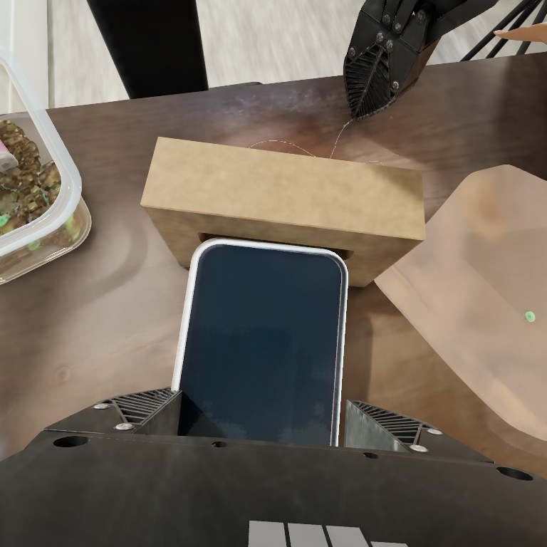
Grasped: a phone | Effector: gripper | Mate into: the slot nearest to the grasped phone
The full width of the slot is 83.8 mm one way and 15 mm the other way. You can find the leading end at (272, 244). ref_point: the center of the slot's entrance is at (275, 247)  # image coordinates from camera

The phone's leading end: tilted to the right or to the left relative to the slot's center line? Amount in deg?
0 deg
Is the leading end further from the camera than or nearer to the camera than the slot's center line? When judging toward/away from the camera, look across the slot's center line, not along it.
nearer
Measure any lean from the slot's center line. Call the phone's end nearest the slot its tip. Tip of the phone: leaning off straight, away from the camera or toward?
Toward
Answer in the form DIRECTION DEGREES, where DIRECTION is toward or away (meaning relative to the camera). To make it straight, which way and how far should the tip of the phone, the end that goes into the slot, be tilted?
away 8
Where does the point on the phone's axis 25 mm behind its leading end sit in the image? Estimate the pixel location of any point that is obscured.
(267, 291)
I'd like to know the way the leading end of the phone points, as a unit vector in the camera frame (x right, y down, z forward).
[0.11, -0.98, 0.18]
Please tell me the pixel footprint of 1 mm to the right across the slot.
1.8
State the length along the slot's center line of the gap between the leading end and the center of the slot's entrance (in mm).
1.5
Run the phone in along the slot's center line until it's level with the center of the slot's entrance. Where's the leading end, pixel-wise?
(273, 242)
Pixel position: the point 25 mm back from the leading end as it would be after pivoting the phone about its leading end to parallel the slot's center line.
(268, 290)
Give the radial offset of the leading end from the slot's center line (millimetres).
6.2
